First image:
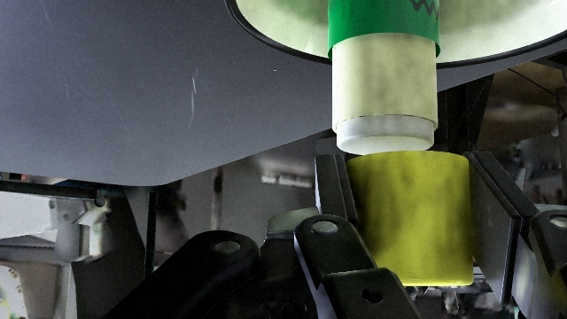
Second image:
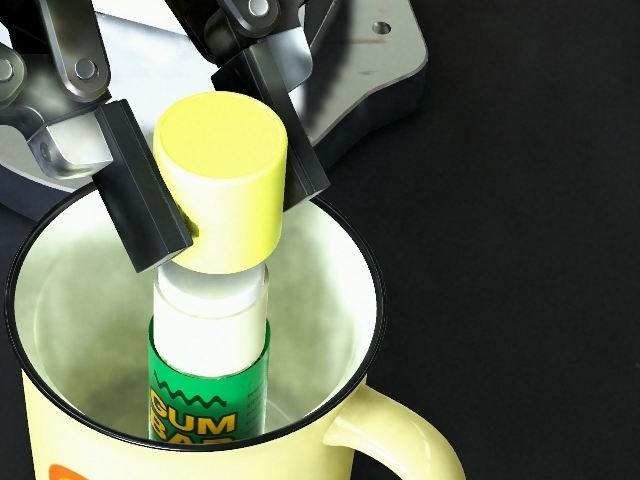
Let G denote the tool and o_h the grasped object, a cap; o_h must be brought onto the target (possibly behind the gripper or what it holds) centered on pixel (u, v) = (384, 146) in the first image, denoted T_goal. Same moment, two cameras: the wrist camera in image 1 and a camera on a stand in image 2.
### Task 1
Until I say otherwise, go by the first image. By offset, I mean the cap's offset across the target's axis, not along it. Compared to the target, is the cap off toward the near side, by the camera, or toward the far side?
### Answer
Toward the near side, 4.1 mm.
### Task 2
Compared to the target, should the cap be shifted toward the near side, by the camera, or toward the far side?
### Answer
Toward the far side, 4.1 mm.
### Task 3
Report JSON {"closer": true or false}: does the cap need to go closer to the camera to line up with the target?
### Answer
{"closer": false}
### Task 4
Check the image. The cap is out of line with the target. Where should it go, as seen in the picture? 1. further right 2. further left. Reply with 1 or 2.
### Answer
2
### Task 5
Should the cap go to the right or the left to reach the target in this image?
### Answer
The left
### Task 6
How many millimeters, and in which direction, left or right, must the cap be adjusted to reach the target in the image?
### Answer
5.1 mm, left
